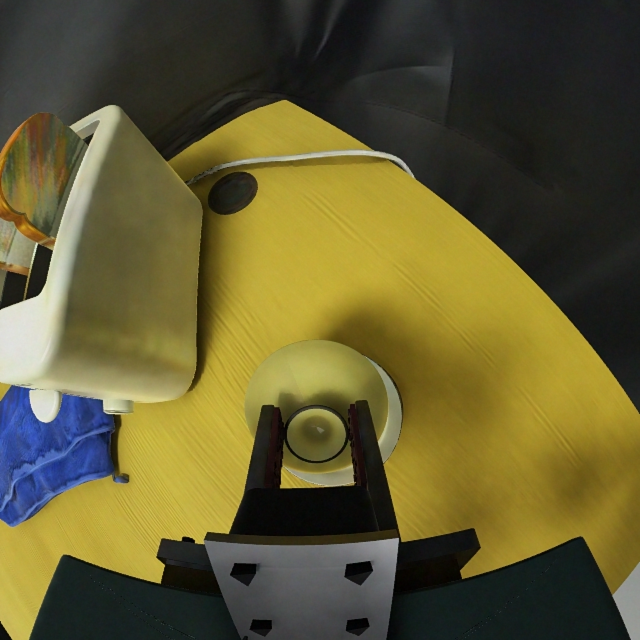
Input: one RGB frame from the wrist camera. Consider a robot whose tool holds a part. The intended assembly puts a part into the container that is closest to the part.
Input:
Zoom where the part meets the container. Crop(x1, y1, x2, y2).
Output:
crop(140, 260, 430, 550)
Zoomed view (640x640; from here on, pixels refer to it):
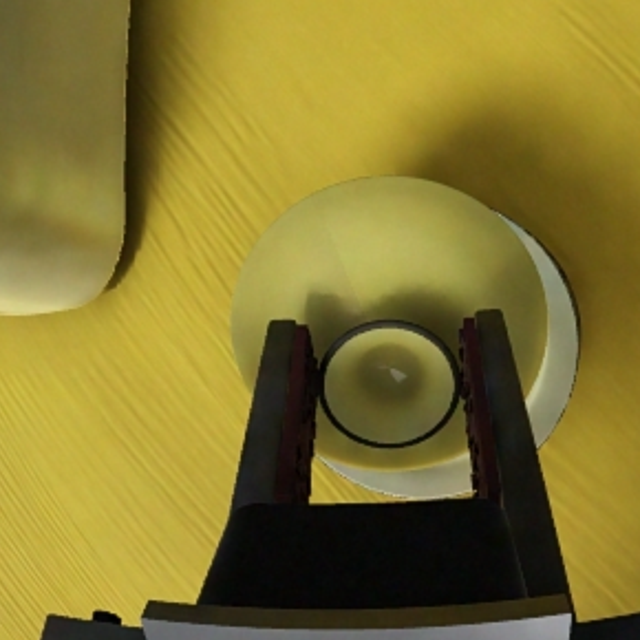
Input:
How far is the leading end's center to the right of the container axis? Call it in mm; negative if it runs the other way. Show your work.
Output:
Leading end at [389, 332], container at [420, 347]
Gap along the axis ≈ 37.7 mm
Pushed straight in, it lands at [408, 329]
Its miss has a component of 11.4 px to the left
Scale that way ≈ 3.49 px/mm
Offset = 11.4 / 3.49 = 3.3 mm
Final answer: -3.3
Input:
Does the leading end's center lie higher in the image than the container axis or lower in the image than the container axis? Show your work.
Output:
Leading end at [389, 332], container at [420, 347]
Gap along the axis ≈ 37.7 mm
Pushed straight in, it lands at [408, 329]
Its miss has a component of 18.9 px toward the top of the picture
Scale that way ≈ 3.46 px/mm
Offset = 18.9 / 3.46 = 5.5 mm
Final answer: higher
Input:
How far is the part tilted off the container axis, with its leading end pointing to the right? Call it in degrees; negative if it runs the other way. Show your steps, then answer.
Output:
Leading end at [389, 332]
30 mm back along its center line: [389, 385]
If it were straight, that would be at [366, 337]
The difference has a component of 21.3 px to the right
At about 5.14 px/mm, that's 21.3 / 5.14 = 4.1 mm
Its tail end leans asin(4.1 / 30) = 8° that way, so its leading end points to the left
Final answer: -8
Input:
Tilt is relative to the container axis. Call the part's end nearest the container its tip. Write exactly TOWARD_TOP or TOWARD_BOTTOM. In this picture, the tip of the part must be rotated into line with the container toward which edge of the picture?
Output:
TOWARD_BOTTOM
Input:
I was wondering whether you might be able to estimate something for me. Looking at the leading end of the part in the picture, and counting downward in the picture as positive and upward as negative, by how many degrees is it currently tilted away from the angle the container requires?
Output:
-19°
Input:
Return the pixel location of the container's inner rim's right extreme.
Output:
[573, 344]
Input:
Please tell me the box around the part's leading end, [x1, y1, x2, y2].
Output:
[232, 175, 547, 468]
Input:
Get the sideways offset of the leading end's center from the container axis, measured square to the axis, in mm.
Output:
6.4
